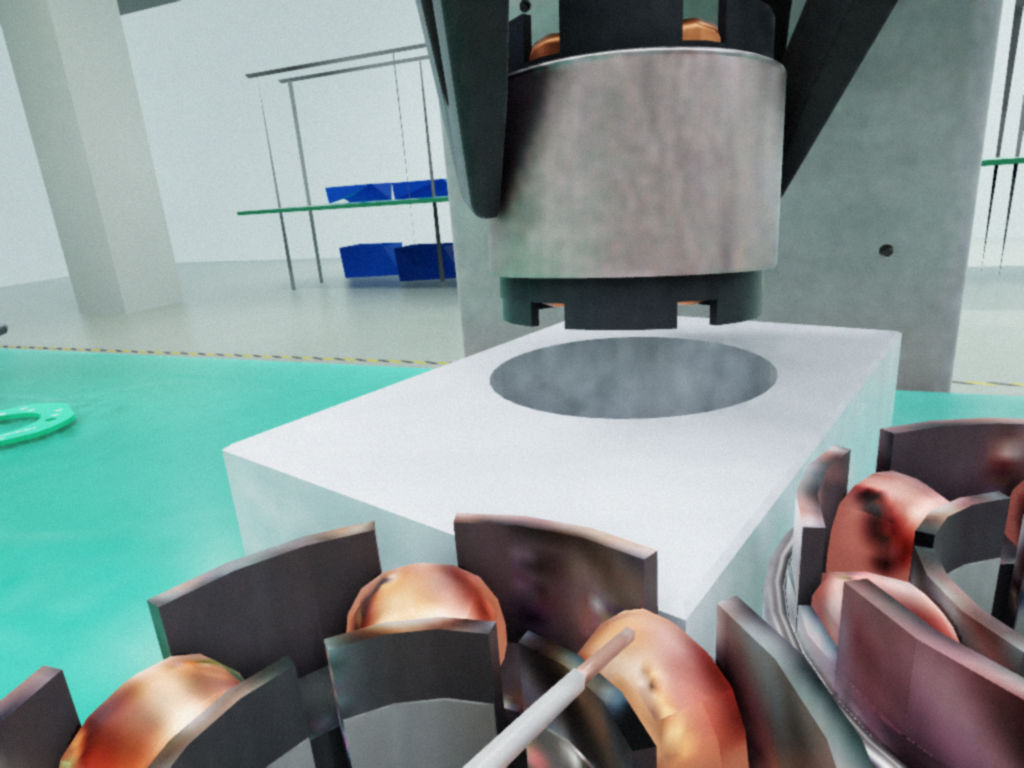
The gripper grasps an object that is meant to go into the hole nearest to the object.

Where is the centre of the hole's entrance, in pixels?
[627, 369]
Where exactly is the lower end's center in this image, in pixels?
[627, 313]
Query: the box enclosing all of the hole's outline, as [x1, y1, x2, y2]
[489, 336, 777, 418]
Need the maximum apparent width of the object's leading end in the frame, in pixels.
259 px
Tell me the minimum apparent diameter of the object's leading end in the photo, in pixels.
28 px
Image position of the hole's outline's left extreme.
[491, 372]
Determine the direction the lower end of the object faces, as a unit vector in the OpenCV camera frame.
[0.03, 0.98, 0.21]
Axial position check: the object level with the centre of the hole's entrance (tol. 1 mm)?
No
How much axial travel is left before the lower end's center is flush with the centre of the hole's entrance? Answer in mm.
9.5 mm
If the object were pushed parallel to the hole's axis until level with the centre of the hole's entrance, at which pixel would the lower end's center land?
[628, 370]
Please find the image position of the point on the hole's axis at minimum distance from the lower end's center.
[626, 313]
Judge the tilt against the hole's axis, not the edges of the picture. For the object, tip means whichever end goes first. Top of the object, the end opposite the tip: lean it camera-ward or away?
Camera-ward
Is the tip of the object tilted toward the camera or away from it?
toward
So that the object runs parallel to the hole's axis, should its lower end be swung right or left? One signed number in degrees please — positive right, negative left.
+1
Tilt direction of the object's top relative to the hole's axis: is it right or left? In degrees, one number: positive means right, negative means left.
+1
